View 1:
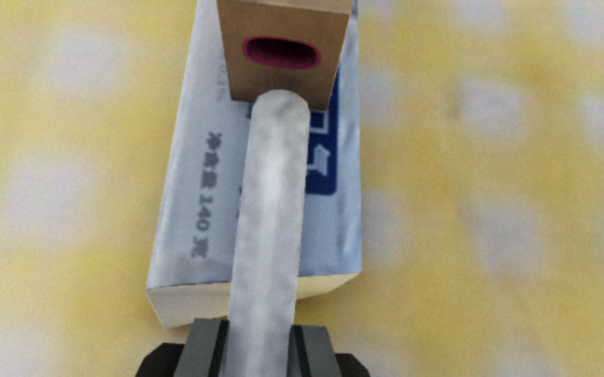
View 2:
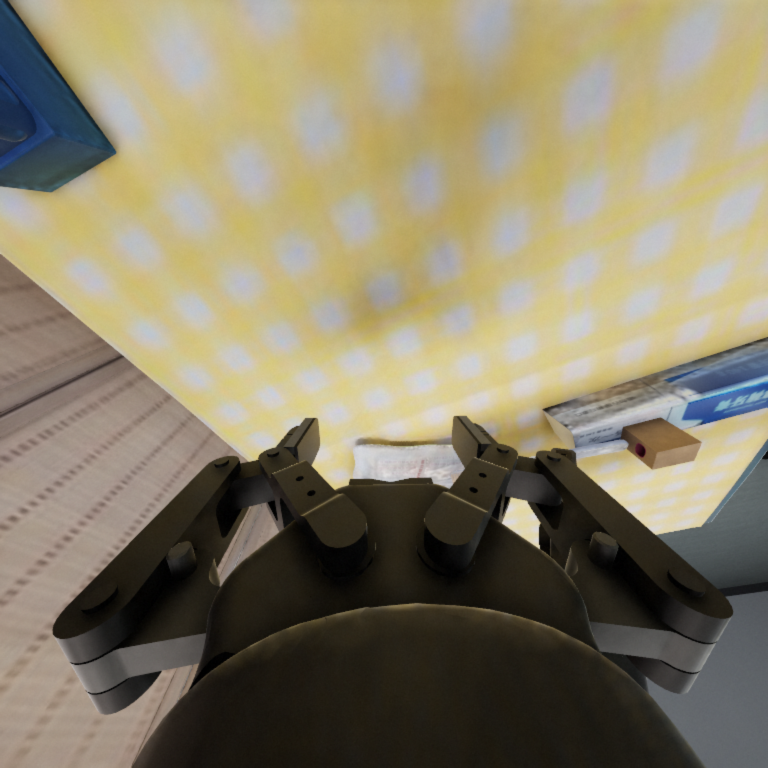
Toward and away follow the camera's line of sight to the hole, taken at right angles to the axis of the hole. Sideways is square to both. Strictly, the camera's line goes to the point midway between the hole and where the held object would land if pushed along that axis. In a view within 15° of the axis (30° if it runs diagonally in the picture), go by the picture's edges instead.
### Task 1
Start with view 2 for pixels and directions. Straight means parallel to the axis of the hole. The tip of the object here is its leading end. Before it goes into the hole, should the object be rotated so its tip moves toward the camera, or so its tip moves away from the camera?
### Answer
It should be rotated so its tip moves away from the camera.
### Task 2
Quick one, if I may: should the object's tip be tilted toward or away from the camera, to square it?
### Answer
Away
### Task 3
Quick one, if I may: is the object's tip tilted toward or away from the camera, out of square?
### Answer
Toward
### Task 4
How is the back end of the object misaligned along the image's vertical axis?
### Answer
Tilted up
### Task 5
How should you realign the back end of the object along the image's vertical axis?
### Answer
Tilt it down
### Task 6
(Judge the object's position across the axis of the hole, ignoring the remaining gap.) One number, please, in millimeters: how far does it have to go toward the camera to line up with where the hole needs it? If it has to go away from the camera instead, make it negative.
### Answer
+7.2 mm
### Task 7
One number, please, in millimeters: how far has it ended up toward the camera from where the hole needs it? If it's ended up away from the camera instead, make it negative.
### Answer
-7.2 mm
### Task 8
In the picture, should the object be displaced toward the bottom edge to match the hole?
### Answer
Yes
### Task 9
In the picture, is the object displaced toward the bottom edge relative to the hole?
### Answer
No
